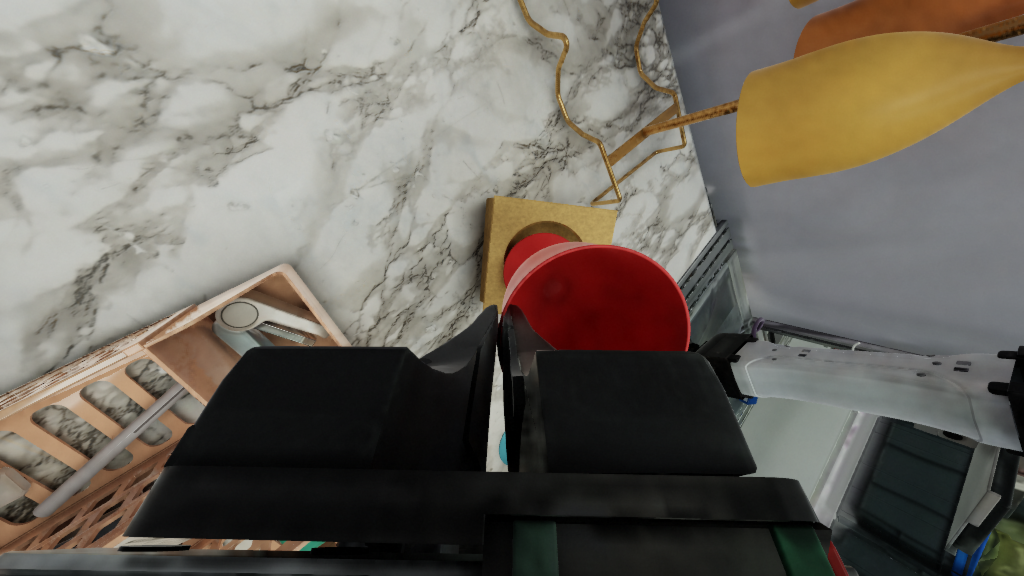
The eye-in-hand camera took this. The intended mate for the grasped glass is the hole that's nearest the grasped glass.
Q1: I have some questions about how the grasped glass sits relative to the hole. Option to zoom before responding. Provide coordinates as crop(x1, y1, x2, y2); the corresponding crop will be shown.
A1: crop(430, 190, 650, 410)
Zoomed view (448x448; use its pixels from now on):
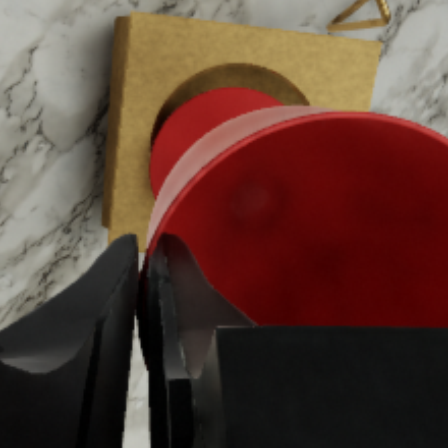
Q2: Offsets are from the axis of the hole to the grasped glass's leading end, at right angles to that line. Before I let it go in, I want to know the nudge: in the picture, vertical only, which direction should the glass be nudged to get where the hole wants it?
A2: Up
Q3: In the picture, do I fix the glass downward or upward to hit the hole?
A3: Fix it upward in the picture.
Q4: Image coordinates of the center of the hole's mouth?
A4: (235, 150)
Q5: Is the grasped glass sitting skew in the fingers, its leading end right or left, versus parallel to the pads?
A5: left
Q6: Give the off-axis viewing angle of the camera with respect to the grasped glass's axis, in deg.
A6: 13.1
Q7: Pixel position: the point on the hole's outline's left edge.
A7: (149, 151)
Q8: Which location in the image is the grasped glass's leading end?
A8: (230, 169)
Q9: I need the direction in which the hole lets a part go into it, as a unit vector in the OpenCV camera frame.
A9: [-0.03, -0.23, 0.97]
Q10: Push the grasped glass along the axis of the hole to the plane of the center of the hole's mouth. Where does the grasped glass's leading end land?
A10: (229, 168)
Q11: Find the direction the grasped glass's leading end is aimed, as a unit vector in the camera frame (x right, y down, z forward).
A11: [-0.04, -0.23, 0.97]
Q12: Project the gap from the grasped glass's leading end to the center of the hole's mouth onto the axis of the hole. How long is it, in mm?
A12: Unclear from nearly end-on: about 0 to 26 mm. A look from the side would settle it.
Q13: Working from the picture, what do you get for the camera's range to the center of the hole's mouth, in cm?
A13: 30.0 cm
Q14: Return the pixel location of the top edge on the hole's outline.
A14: (237, 62)
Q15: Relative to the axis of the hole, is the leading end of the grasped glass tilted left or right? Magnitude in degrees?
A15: 0.3° left
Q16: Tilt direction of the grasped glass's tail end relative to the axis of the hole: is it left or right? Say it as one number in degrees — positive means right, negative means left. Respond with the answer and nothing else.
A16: 0.3
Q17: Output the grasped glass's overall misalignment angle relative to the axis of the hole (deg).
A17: 0.3
